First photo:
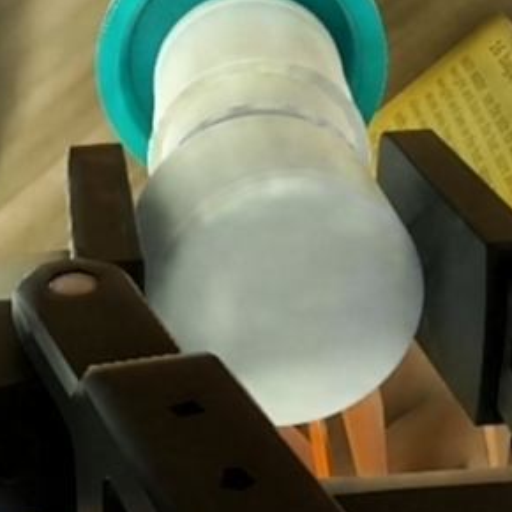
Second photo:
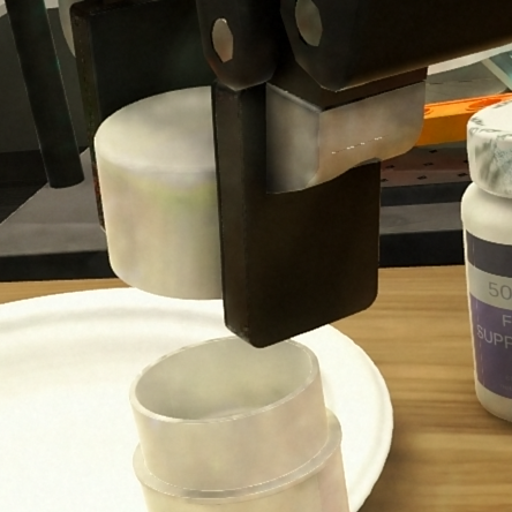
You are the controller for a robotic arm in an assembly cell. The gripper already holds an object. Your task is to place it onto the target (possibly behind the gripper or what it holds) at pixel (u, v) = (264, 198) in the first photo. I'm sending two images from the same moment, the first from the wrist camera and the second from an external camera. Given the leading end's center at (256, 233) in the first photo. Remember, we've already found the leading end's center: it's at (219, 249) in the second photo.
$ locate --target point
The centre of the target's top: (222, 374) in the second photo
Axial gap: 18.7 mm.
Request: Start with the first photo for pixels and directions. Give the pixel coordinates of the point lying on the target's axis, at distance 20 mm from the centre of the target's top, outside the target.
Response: (275, 268)
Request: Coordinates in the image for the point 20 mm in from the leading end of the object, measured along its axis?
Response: (289, 310)
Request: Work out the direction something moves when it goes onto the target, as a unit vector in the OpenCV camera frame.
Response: [0.05, -0.38, 0.92]
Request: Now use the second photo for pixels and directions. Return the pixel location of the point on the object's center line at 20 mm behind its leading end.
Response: (207, 120)
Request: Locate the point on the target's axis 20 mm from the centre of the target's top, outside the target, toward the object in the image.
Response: (200, 254)
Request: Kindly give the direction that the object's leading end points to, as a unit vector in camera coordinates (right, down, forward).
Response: [0.09, 0.82, 0.57]
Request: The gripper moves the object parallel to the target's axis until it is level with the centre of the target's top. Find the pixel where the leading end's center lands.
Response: (239, 360)
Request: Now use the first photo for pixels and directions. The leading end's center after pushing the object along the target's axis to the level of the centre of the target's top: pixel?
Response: (247, 171)
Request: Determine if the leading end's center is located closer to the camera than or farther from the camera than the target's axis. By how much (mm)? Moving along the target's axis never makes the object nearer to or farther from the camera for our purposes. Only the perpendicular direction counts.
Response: closer, 5 mm
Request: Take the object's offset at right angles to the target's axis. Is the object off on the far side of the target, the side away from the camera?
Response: No
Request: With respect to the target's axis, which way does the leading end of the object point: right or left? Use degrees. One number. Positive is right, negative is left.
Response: -7.2
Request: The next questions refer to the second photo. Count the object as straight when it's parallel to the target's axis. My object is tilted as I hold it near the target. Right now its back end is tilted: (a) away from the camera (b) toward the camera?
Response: b
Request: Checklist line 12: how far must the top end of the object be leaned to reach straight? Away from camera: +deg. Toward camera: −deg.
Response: 5.6°
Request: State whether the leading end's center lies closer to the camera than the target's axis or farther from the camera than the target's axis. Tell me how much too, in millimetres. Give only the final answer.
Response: farther, 4 mm
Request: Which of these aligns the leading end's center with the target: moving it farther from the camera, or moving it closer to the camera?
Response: closer
